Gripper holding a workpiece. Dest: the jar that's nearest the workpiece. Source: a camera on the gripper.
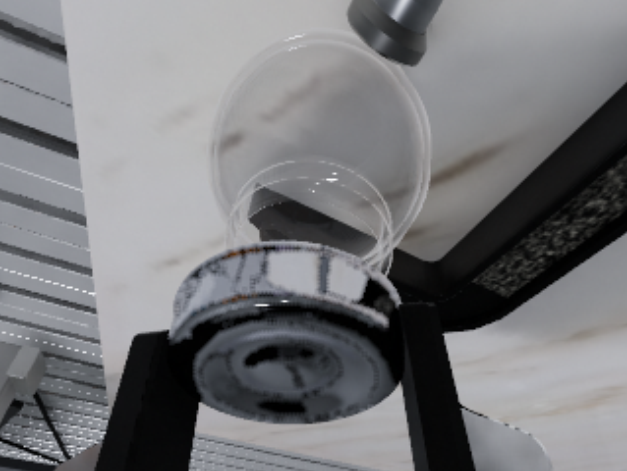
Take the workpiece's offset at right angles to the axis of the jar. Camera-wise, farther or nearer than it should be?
Nearer
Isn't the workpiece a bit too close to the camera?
Yes
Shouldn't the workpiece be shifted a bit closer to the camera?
No
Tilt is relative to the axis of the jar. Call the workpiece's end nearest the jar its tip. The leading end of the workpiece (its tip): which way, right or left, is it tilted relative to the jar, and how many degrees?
Left, 4°
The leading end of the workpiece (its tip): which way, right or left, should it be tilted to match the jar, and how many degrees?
Right, 4°
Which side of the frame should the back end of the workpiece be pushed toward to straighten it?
Left
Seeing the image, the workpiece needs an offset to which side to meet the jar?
The right
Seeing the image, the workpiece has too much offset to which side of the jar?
The left
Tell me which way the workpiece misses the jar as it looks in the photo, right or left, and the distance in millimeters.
Left, 2 millimeters
